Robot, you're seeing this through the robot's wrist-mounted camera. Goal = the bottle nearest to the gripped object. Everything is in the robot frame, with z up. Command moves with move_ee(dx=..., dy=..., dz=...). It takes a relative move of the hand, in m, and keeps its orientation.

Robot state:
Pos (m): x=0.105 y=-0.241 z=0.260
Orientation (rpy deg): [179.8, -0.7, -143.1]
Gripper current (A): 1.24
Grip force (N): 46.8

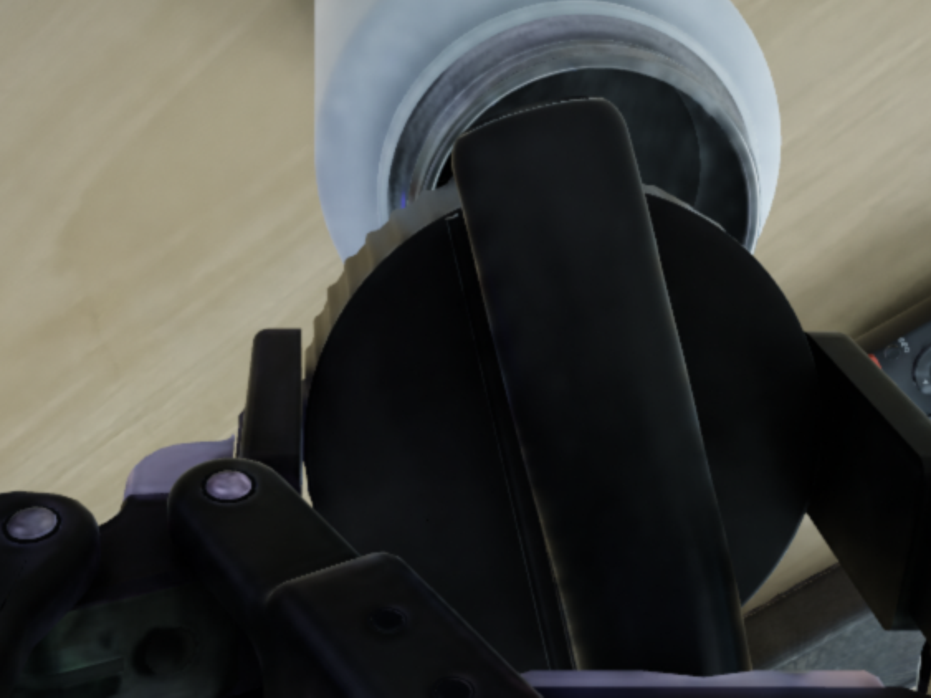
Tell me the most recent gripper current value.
1.24 A
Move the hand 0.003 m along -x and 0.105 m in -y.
move_ee(dx=-0.003, dy=-0.105, dz=0.000)
